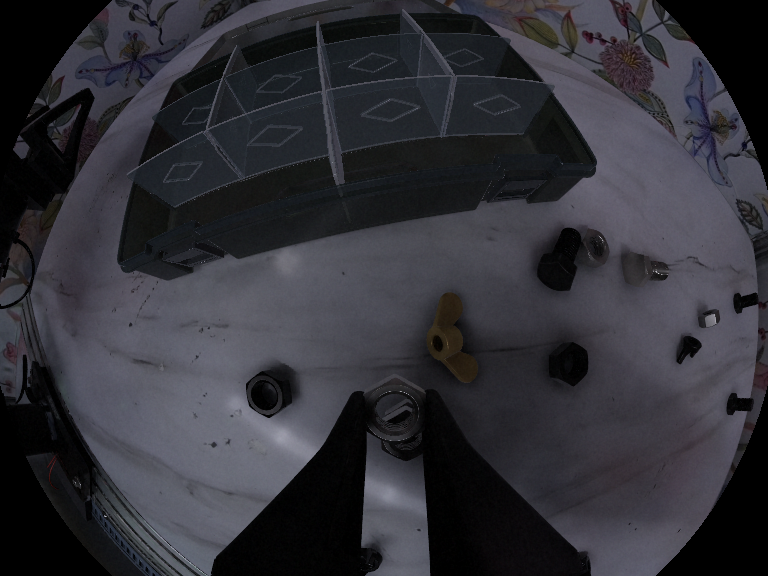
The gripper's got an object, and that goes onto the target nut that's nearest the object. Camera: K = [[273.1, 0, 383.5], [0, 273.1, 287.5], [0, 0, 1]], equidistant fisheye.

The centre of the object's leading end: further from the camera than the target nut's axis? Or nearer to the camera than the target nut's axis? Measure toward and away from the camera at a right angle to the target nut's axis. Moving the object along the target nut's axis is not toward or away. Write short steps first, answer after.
Leading end at (394, 405), target nut at (406, 437)
Gap along the axis ≈ 14.7 mm
Pushed straight on, it lands at (394, 398)
Its miss has a component of 39.8 px nearer to the camera
Scale that way ≈ 2.04 px/mm
Offset = 39.8 / 2.04 = 19.5 mm
Answer: nearer

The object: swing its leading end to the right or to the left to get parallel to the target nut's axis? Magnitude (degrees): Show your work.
Leading end at (394, 405)
10 mm back along its center line: (394, 412)
If it were straight, that would be at (394, 410)
The difference has a component of 0.3 px to the right
At about 2.75 px/mm, that's 0.3 / 2.75 = 0.1 mm
Its rear end leans asin(0.1 / 10) = 1° that way, so its leading end points to the left
Answer: right, 1°
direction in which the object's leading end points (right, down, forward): [0.02, 0.16, 0.99]
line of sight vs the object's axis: 15°
